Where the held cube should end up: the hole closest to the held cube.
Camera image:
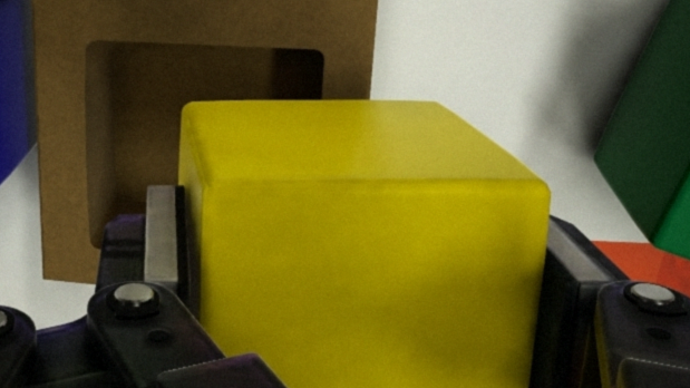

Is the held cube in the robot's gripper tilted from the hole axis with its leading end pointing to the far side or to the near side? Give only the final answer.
Far side

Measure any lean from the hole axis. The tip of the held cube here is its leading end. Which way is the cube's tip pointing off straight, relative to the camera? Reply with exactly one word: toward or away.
away

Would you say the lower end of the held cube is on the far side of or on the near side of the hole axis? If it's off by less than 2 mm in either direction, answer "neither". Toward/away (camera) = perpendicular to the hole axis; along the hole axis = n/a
Near side

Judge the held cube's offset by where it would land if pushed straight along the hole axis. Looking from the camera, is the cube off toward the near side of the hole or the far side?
Near side

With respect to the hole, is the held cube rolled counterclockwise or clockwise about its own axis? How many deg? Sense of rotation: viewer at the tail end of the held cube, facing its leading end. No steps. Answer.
0°

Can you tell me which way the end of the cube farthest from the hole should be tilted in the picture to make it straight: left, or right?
Left

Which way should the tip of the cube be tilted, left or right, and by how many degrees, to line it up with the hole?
Right, 10 degrees

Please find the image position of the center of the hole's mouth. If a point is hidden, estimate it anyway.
(199,155)

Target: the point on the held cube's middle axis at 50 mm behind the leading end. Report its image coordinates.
(359,345)

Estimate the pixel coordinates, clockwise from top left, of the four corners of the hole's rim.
(83,38), (324,50), (310,269), (88,248)

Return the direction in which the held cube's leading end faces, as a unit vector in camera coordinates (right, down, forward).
[0.01, -0.26, 0.97]

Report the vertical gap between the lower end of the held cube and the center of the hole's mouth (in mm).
33 mm

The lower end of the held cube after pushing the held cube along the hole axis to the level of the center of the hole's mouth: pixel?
(309,158)

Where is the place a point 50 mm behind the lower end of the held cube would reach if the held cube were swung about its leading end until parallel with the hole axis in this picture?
(290,364)
